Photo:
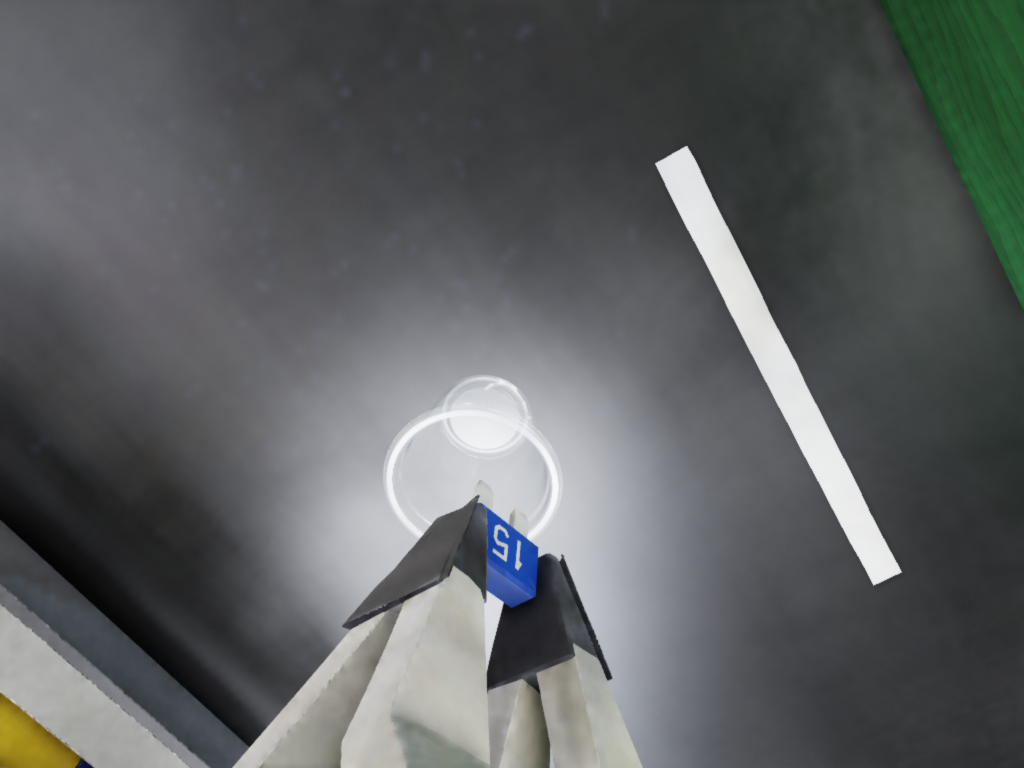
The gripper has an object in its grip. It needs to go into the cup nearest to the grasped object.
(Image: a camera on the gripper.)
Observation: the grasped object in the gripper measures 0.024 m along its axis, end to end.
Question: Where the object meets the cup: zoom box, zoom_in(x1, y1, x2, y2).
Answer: zoom_in(270, 320, 710, 760)
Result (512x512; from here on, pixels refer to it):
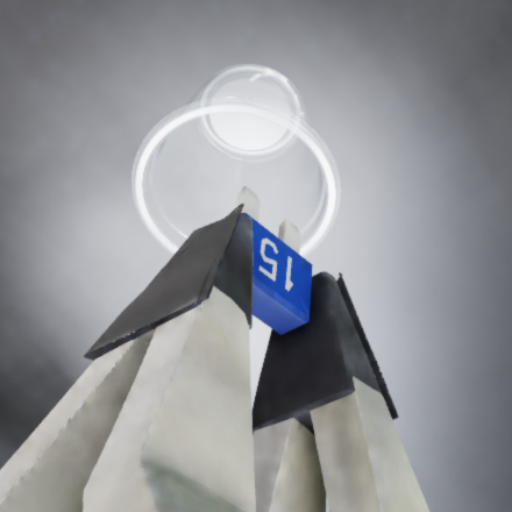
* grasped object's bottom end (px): (271, 206)
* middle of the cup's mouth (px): (235, 194)
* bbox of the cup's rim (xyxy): [145, 114, 325, 266]
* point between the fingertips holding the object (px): (262, 255)
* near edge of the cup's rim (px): (245, 115)
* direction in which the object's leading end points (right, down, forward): [0.08, -0.62, 0.78]
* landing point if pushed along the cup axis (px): (272, 197)
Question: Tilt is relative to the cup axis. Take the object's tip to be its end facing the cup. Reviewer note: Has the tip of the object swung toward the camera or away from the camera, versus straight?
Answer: The tip has swung 13° toward the camera.
